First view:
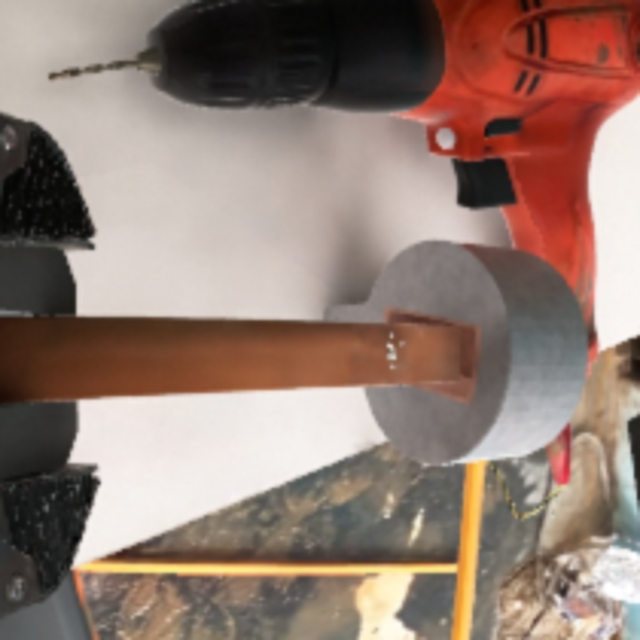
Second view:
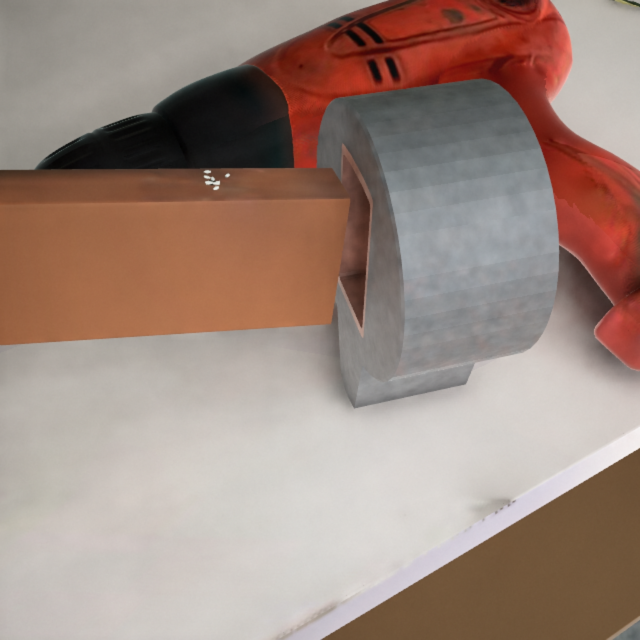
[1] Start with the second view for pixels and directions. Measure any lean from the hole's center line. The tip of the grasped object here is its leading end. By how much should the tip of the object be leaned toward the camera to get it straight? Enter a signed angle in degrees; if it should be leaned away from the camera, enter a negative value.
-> 5°
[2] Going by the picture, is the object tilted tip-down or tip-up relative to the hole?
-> tip-down
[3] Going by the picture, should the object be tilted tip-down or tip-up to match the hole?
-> tip-up
